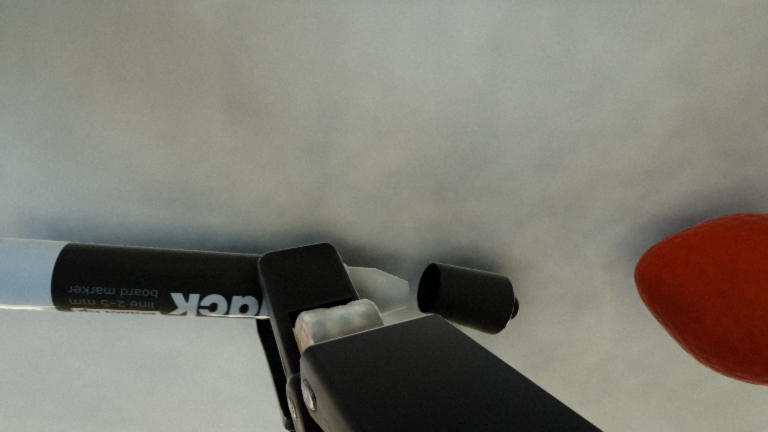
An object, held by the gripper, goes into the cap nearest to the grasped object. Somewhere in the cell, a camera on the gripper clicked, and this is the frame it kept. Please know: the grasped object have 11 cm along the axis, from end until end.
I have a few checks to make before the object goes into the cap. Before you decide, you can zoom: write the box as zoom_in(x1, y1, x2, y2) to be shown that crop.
zoom_in(340, 230, 490, 380)
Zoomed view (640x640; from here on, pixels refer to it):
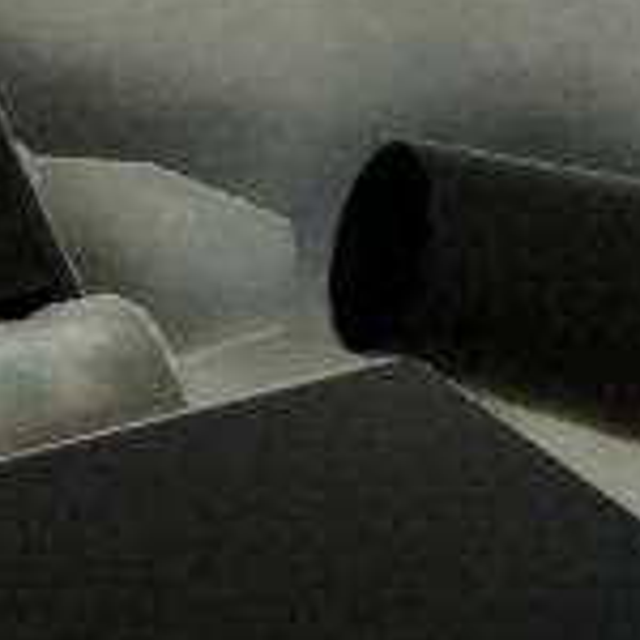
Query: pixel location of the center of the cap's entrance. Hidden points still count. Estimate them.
[378, 247]
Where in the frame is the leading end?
[280, 274]
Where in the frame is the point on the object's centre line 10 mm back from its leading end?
[142, 267]
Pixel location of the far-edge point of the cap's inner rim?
[335, 238]
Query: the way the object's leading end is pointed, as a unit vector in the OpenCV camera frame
[0.97, 0.09, 0.22]
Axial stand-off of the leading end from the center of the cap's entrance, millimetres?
4.3 mm
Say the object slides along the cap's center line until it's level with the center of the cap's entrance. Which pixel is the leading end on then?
[334, 286]
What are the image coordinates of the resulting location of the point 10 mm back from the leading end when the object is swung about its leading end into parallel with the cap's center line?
[150, 244]
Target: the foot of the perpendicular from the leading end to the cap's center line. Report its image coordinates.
[322, 233]
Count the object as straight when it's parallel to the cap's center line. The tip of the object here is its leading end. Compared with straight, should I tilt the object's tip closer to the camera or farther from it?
Farther from the camera.
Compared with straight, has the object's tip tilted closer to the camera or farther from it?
Closer to the camera.
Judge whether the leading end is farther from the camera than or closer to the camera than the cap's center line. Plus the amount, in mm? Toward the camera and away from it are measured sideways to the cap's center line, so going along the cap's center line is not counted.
5.7 mm farther
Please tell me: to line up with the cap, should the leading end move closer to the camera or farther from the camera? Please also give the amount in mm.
5.7 mm closer
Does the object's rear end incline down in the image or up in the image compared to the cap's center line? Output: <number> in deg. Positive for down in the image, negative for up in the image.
10
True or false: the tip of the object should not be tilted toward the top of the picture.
True
